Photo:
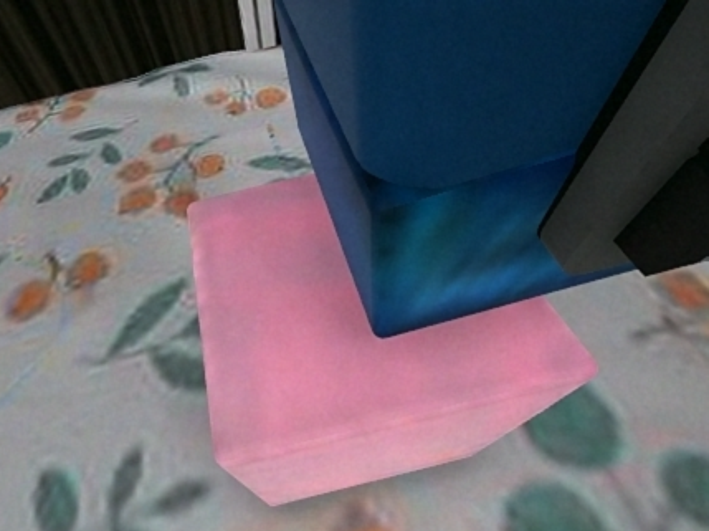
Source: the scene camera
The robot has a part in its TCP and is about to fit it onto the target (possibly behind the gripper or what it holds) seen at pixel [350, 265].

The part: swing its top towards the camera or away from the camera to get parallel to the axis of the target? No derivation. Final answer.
Away
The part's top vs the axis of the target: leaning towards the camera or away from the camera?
Towards
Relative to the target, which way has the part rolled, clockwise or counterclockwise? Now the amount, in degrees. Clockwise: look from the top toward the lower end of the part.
Clockwise, 1.5°
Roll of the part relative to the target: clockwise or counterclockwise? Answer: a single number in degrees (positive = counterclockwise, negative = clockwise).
-1.5
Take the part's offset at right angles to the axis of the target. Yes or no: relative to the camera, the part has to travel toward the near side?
Yes
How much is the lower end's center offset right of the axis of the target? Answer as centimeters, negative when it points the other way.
+2.02
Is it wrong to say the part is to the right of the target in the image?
No
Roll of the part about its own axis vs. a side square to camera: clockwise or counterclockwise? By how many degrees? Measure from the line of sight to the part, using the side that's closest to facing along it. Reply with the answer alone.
Counterclockwise, 35.2°
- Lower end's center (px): (472, 172)
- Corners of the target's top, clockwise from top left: (185, 198), (432, 143), (607, 369), (213, 469)
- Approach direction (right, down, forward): [0.09, 0.53, 0.84]
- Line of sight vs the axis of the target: 40.4°
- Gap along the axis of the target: 1.10 cm
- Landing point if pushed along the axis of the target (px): (457, 212)
